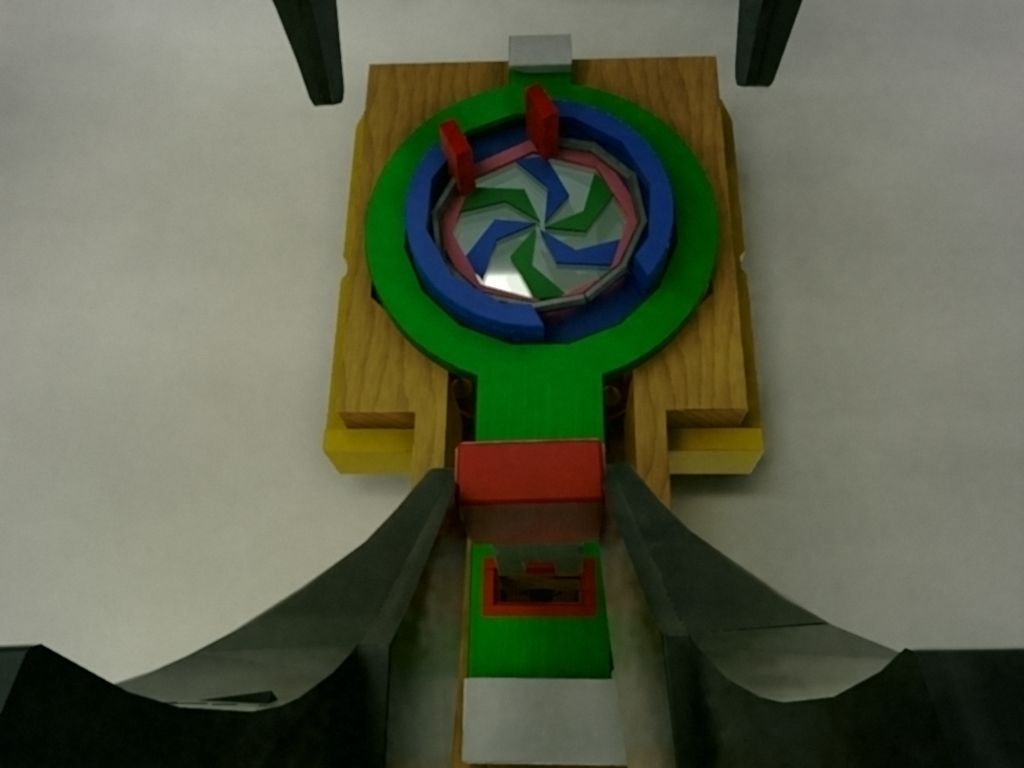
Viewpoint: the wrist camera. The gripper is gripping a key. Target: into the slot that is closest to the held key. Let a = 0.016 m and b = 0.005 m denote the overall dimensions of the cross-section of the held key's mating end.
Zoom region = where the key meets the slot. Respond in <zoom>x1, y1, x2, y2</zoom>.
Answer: <zoom>450, 450, 620, 620</zoom>
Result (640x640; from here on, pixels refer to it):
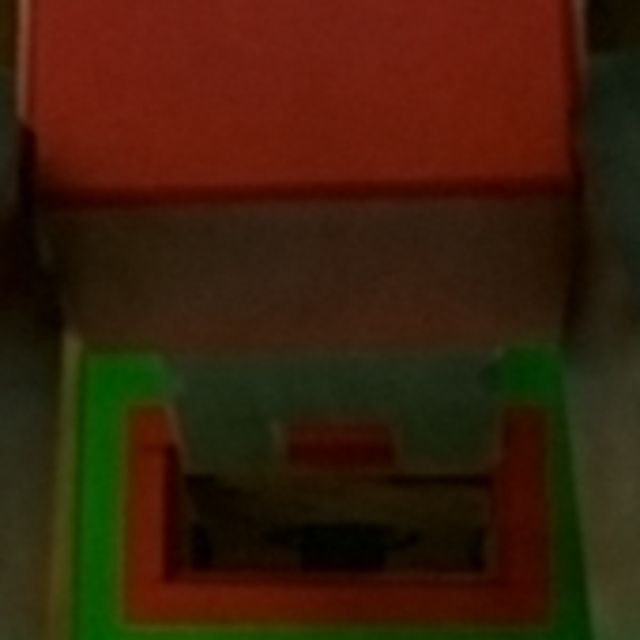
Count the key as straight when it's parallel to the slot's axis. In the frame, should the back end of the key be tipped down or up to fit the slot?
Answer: down
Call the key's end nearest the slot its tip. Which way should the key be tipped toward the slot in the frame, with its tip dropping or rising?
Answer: rising
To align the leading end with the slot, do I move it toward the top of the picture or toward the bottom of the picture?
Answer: Down
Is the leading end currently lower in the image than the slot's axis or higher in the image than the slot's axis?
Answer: Higher
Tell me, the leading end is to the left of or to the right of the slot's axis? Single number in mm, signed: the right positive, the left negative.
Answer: 0.6
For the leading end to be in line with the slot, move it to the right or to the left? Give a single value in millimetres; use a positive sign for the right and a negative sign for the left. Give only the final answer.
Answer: -0.6
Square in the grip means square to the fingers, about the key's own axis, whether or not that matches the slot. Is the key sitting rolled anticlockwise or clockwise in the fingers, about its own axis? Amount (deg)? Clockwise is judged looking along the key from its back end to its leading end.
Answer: 0°
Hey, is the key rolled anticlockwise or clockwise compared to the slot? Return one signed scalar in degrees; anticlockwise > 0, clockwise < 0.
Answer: 1
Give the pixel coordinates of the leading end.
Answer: [343, 441]
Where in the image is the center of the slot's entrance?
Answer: [335, 514]
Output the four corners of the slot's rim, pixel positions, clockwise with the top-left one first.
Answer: [173, 452], [499, 453], [501, 576], [171, 575]
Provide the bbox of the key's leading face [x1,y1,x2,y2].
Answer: [204, 406, 483, 476]
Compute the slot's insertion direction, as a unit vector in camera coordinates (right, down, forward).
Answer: [0.05, 0.39, 0.92]
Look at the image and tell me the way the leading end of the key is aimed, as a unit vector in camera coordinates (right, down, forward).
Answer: [0.06, 0.45, 0.89]
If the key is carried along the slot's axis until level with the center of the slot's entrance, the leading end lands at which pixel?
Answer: [345, 469]
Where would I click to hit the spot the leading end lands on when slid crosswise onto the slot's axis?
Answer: [332, 488]
